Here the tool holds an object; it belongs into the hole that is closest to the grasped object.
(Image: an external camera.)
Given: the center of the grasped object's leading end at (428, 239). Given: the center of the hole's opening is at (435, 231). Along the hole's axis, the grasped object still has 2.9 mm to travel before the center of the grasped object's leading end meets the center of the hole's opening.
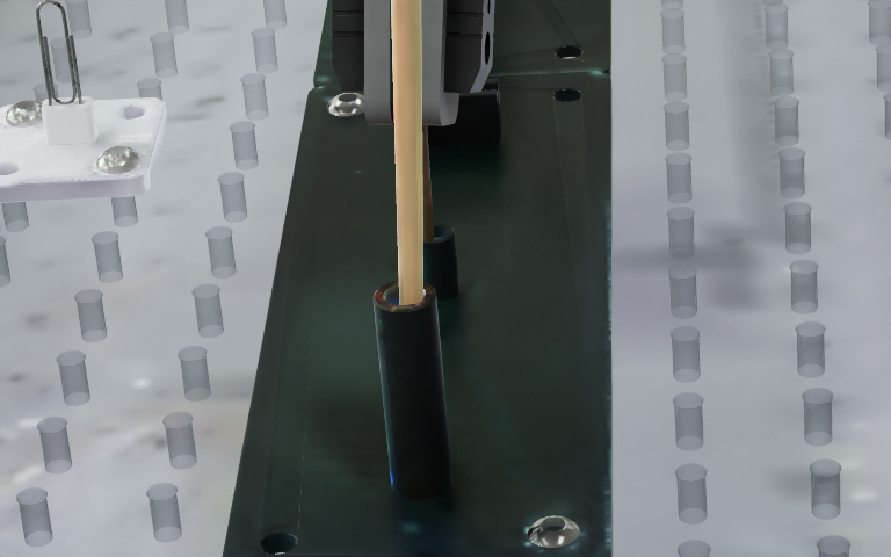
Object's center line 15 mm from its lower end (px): (423, 173)
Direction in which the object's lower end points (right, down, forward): [0.05, 0.86, 0.50]
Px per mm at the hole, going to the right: 4.9
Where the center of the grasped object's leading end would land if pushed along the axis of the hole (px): (429, 251)

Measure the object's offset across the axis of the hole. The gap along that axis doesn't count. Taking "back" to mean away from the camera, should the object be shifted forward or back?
back

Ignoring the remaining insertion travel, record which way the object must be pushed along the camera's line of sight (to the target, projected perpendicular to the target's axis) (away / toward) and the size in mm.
Away, 8.0 mm

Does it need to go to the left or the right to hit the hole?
right

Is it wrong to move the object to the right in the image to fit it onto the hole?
No
